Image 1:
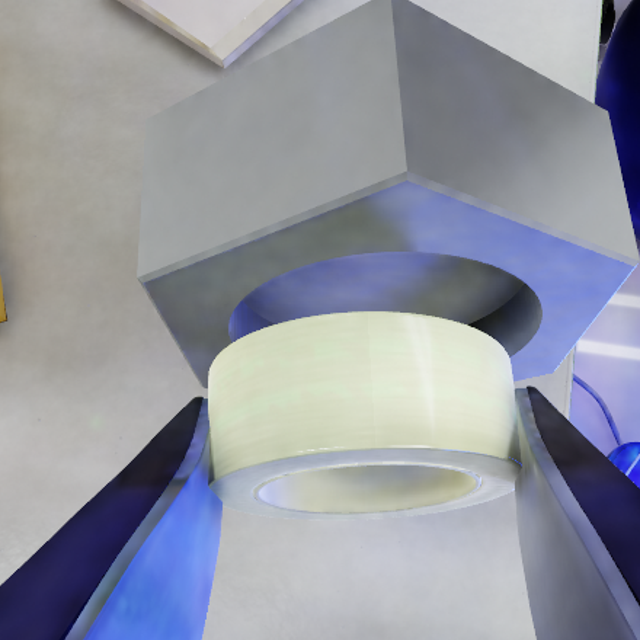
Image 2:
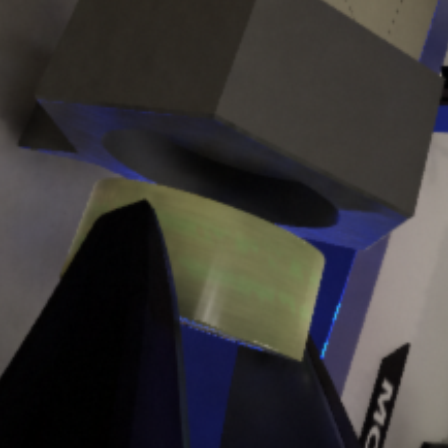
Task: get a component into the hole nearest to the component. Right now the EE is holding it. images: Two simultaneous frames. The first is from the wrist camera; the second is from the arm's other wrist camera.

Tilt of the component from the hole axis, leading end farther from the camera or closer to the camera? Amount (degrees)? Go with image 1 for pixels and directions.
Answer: farther, 0.6°
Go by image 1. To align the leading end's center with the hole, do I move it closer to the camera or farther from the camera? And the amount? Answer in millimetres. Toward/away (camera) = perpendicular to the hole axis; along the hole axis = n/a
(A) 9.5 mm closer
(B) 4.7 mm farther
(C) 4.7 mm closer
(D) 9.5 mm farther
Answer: B
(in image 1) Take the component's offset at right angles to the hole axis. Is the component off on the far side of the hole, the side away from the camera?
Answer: No
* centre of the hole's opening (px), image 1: (387, 336)
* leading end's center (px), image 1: (362, 380)
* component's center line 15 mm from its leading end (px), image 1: (367, 474)
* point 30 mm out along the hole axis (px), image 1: (400, 516)
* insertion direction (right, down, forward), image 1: [-0.06, -0.95, 0.31]
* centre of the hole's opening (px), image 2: (218, 183)
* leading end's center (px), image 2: (209, 224)
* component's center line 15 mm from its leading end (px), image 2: (182, 304)
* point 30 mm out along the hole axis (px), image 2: (166, 335)
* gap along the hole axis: 9.3 mm
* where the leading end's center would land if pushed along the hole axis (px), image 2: (224, 178)
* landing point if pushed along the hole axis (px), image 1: (358, 325)
